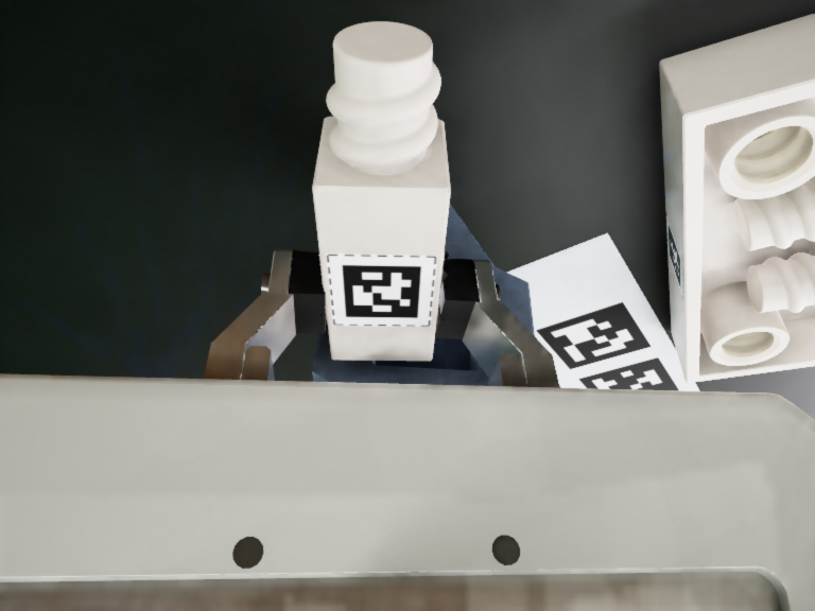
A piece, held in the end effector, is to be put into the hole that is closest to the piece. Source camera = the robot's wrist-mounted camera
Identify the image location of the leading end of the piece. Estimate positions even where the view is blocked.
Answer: (382, 323)
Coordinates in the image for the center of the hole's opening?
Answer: (427, 322)
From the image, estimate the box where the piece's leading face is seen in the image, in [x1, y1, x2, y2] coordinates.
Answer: [331, 287, 432, 362]
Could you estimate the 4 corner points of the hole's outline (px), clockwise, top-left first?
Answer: (378, 279), (478, 285), (482, 371), (370, 365)
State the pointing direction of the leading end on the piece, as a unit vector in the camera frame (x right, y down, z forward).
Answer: [-0.03, 0.67, 0.74]
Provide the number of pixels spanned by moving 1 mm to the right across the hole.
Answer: 3.1
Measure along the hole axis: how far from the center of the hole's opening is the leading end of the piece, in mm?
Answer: 3.0 mm
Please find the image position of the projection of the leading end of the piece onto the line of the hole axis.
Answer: (428, 317)
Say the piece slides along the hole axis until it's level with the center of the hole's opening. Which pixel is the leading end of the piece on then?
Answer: (382, 328)
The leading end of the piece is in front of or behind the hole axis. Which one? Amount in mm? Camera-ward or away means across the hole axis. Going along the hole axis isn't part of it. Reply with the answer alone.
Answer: In front, 3.3 mm
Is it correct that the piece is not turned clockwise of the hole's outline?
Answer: Yes
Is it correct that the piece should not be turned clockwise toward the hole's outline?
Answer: No
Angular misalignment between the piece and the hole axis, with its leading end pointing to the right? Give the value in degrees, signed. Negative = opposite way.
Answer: 0
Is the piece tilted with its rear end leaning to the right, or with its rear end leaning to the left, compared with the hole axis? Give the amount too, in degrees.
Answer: 0°
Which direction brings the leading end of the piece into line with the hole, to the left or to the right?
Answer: Right
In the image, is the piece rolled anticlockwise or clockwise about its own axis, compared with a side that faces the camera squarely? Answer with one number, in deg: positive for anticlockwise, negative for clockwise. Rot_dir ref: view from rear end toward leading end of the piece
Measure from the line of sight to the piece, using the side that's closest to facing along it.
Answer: -1
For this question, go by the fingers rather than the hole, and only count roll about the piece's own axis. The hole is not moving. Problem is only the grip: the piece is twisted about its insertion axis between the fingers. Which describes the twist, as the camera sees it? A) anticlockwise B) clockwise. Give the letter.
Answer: B
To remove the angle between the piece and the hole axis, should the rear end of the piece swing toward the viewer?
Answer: Yes
